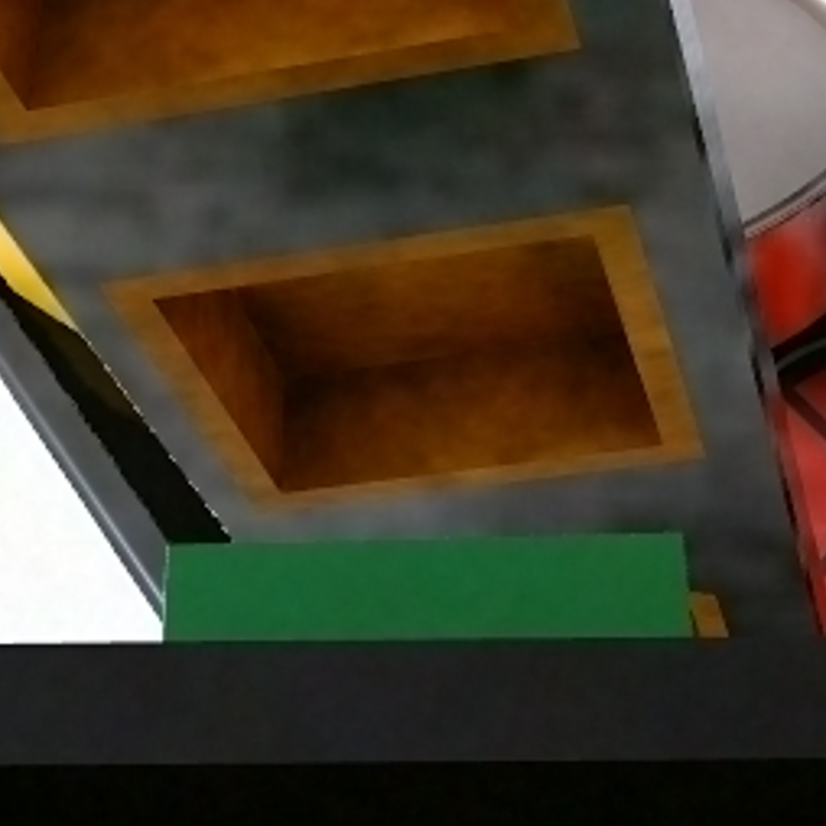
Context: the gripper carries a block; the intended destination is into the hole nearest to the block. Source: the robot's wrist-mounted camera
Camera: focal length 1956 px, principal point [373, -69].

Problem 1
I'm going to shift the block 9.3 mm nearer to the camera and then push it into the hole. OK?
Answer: No. That move goes the wrong way. Tilt the block's tail end 7.4° nearer to the camera, pivoting on its leading end. Roll it 12.5° anticlockwise, as seen from its tail end. Shift the block 9.3 mm further from the camera. Then push it straight in.
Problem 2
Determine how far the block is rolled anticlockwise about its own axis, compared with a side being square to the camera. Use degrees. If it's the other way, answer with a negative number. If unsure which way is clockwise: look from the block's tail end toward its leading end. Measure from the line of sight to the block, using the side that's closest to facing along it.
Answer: 0.8
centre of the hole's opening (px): [421, 376]
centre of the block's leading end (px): [429, 610]
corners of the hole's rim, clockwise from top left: [151, 299], [592, 234], [663, 445], [280, 493]
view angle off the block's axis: 74.3°
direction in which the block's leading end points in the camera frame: [-0.01, -0.82, 0.57]
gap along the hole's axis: 26.5 mm
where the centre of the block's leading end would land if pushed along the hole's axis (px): [423, 324]
